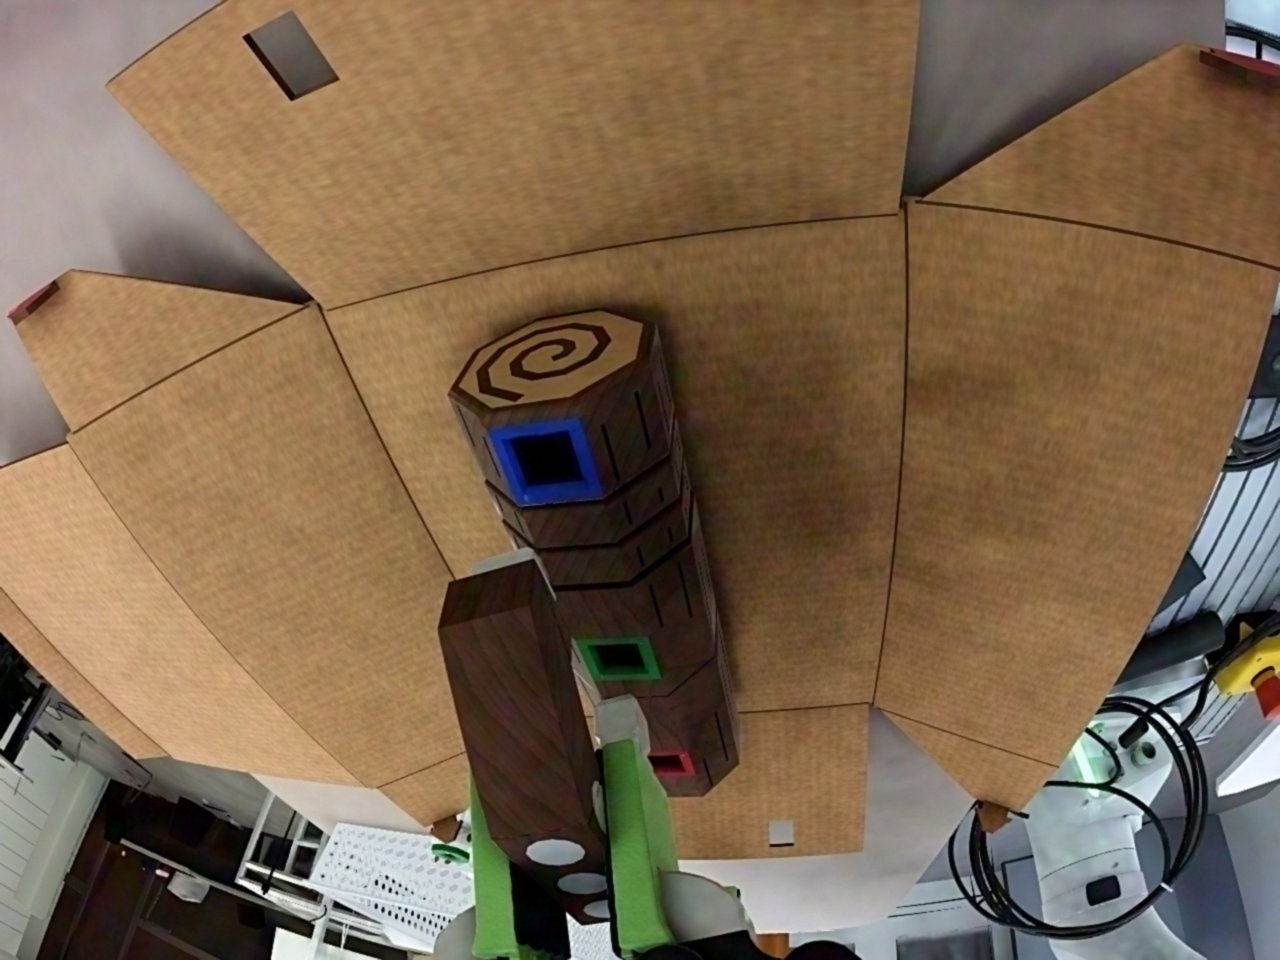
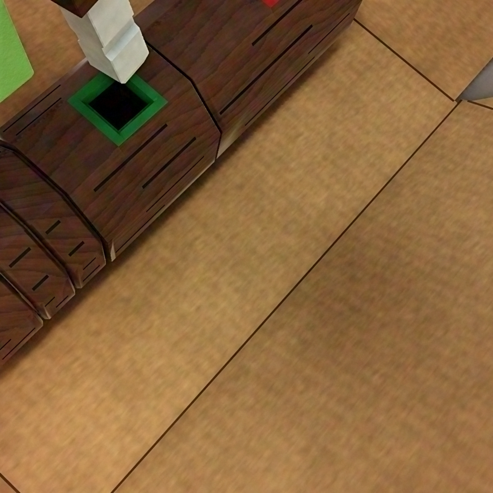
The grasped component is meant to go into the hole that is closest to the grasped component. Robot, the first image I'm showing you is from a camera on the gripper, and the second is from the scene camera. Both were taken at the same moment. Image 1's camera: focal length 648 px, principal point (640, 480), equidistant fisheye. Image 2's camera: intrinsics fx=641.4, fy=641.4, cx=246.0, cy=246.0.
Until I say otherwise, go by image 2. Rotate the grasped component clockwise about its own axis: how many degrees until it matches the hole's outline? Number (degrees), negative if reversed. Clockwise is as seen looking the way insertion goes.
4.7
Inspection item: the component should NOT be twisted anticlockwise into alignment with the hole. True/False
True
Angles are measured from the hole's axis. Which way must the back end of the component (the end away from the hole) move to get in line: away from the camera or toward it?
Toward it
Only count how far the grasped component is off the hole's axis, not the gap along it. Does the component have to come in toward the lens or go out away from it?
in
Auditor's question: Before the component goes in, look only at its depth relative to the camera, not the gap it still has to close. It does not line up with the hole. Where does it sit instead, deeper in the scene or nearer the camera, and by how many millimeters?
Deeper in the scene, 3.3 mm
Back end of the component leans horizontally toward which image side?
Left
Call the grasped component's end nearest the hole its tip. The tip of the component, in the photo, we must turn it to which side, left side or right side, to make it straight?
left
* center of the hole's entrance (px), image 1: (619, 659)
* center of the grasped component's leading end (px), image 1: (620, 706)
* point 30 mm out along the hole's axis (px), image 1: (605, 752)
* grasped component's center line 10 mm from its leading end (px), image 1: (622, 733)
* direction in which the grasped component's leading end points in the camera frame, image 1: [-0.08, -0.49, 0.87]
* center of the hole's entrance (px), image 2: (117, 101)
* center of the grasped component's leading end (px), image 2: (123, 66)
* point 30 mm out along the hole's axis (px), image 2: (112, 40)
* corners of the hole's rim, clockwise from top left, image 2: (83, 100), (117, 72), (151, 102), (118, 131)
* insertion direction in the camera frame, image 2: [-0.15, 0.31, 0.94]
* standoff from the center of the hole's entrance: 13.4 mm
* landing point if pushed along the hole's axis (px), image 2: (124, 91)
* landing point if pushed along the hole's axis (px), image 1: (625, 667)
